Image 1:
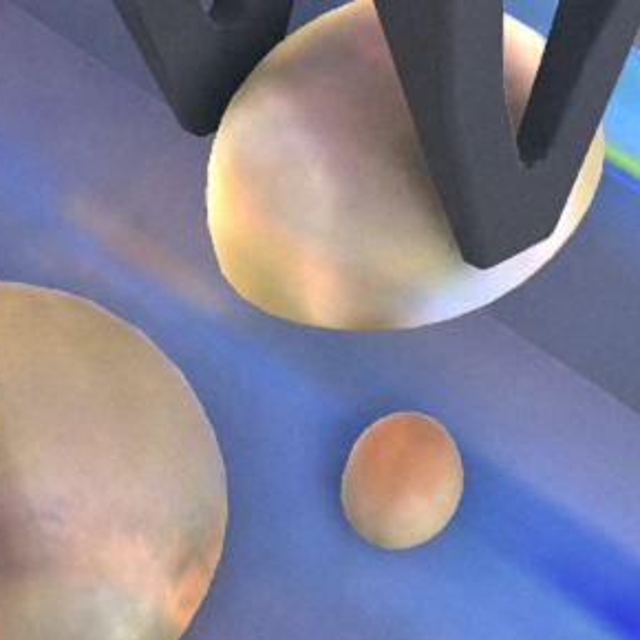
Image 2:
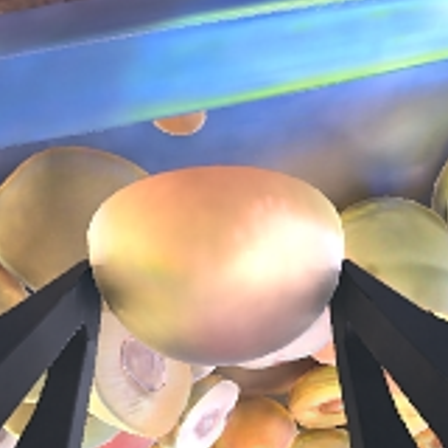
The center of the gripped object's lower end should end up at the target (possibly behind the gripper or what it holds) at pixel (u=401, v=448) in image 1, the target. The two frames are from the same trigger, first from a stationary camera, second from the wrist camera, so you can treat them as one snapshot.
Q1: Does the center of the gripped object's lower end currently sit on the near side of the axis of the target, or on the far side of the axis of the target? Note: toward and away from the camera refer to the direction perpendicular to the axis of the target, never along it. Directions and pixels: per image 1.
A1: far side
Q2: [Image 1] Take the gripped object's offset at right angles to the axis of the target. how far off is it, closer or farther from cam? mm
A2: farther, 4.9 mm
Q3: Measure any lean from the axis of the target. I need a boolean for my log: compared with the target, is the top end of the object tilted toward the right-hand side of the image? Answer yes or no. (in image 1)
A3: no
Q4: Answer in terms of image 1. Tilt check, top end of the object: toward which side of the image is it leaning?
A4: Left
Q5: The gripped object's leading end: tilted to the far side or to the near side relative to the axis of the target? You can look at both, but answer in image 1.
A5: near side
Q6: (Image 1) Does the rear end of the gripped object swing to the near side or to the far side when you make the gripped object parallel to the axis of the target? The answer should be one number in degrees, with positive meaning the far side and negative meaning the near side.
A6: -6
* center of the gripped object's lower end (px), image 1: (408, 188)
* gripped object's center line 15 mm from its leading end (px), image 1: (380, 109)
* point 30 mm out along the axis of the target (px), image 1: (399, 318)
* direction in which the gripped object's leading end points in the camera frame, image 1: [0.24, 0.65, 0.72]
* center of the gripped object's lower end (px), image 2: (217, 247)
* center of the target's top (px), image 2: (180, 120)
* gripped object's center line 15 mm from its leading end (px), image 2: (218, 308)
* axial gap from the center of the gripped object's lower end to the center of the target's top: 52.3 mm
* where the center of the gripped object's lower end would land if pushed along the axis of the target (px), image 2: (171, 109)
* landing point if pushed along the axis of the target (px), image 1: (411, 421)
